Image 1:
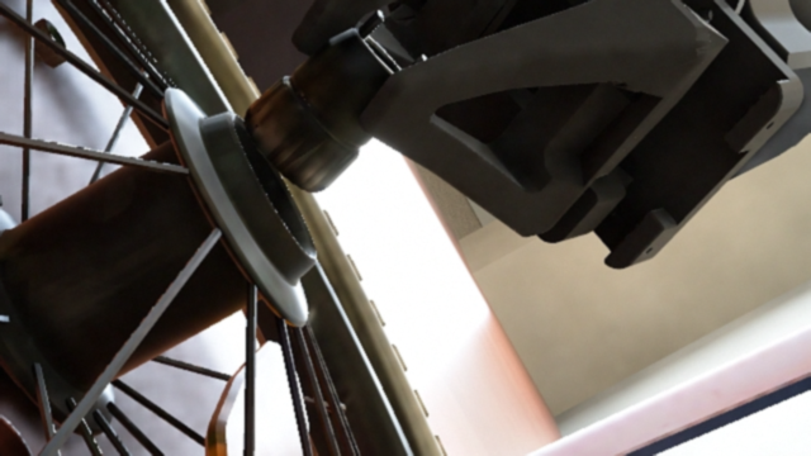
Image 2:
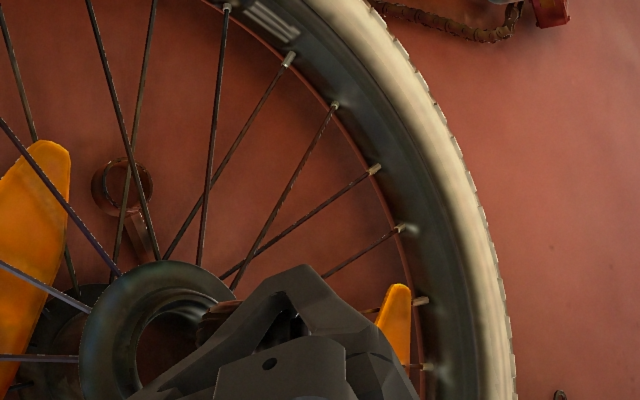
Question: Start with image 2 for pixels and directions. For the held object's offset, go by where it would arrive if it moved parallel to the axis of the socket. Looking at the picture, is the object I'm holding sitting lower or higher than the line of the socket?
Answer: higher

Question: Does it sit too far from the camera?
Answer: Yes.

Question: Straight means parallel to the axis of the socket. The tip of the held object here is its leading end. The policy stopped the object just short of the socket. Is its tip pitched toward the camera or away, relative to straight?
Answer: Its tip is pitched toward the camera.

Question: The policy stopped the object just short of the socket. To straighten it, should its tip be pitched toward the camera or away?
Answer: Its tip should be pitched away from the camera.

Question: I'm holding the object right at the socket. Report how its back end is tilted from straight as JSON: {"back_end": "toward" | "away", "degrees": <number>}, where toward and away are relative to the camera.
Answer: {"back_end": "away", "degrees": 16}
